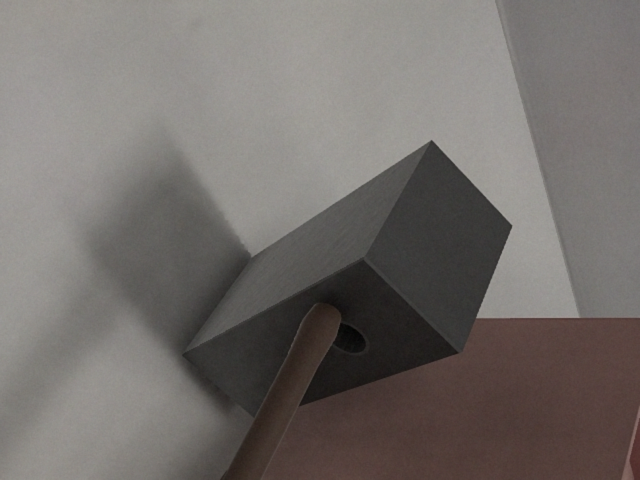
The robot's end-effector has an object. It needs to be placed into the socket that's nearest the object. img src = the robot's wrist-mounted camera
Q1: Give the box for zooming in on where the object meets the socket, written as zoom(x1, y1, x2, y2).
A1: zoom(250, 210, 470, 430)
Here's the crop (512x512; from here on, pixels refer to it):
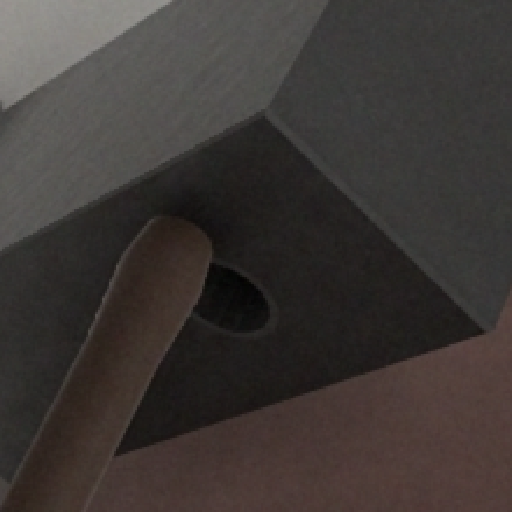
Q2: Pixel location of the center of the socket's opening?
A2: (223, 297)
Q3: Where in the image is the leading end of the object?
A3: (179, 239)
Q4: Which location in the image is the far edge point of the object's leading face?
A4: (170, 257)
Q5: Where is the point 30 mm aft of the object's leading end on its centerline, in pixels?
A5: (46, 499)
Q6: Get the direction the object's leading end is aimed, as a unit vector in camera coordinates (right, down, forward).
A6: [0.39, -0.68, 0.63]
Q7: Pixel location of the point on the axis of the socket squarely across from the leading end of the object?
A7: (217, 308)
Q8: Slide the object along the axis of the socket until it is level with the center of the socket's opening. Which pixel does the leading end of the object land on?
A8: (186, 228)
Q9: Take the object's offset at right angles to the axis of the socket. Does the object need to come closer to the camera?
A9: No.
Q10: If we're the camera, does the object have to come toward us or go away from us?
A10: away from us
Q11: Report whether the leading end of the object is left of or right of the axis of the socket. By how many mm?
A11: Left, 6 mm
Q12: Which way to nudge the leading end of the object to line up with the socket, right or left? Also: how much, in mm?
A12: Right, 6 mm
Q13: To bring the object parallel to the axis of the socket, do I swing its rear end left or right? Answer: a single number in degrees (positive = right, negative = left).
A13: -2
